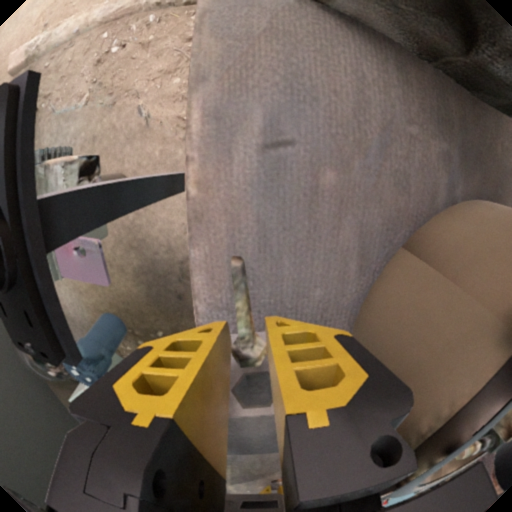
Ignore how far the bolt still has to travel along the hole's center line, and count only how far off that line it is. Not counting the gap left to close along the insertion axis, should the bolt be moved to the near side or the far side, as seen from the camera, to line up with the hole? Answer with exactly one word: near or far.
near

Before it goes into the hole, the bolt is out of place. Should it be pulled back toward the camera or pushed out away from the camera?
Pulled back

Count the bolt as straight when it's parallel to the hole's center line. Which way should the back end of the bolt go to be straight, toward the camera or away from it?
Away from the camera, by 6°.

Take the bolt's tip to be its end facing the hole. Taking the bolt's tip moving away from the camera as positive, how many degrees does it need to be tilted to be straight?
-6°
